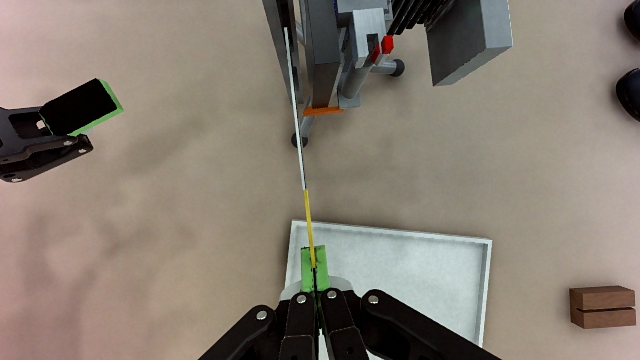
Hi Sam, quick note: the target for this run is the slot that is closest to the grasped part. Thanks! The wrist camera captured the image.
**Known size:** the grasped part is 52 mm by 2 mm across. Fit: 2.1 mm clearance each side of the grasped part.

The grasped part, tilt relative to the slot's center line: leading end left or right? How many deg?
right, 1 degree

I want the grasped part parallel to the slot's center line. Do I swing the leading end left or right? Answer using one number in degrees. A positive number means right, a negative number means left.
-1

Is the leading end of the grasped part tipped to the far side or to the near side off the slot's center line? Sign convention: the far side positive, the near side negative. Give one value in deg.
1

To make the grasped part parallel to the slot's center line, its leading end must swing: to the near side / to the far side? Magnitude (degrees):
near side, 1 degree

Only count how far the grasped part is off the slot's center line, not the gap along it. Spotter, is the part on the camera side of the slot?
No

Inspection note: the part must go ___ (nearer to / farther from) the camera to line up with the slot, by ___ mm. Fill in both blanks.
Nearer to, 1.8 mm
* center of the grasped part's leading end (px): (289, 53)
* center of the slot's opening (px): (286, 29)
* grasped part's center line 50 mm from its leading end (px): (298, 130)
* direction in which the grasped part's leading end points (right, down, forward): [-0.11, -0.99, 0.02]
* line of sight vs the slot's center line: 57 degrees
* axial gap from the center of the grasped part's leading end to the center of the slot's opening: 14.8 mm
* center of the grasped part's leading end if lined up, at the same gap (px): (289, 52)
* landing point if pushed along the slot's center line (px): (287, 31)
